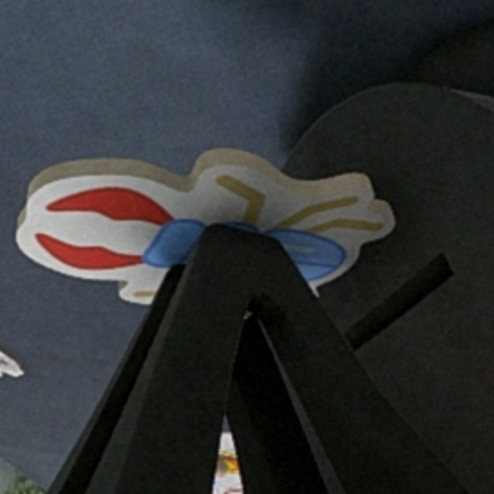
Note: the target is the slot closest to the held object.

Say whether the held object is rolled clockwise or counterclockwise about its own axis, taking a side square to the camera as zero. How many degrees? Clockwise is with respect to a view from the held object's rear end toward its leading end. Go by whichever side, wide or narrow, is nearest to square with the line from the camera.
counterclockwise, 35°
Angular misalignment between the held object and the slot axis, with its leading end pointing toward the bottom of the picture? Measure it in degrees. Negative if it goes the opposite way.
8
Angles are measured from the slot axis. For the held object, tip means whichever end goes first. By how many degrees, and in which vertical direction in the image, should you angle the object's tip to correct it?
8° up
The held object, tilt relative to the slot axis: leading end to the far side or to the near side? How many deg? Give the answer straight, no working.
near side, 3°
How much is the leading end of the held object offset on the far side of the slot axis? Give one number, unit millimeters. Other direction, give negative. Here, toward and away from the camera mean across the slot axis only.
0.8
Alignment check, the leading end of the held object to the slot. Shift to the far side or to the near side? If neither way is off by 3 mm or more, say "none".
none
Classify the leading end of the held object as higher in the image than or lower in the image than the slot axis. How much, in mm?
higher, 13.8 mm
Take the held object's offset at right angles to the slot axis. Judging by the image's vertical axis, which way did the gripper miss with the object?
Up
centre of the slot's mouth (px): (370, 325)
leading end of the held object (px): (348, 261)
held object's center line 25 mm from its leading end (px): (242, 247)
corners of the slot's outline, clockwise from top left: (304, 361), (442, 250), (454, 274), (311, 381)
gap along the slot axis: 4.5 mm
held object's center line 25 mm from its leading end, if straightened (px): (246, 264)
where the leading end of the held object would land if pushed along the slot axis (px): (364, 260)
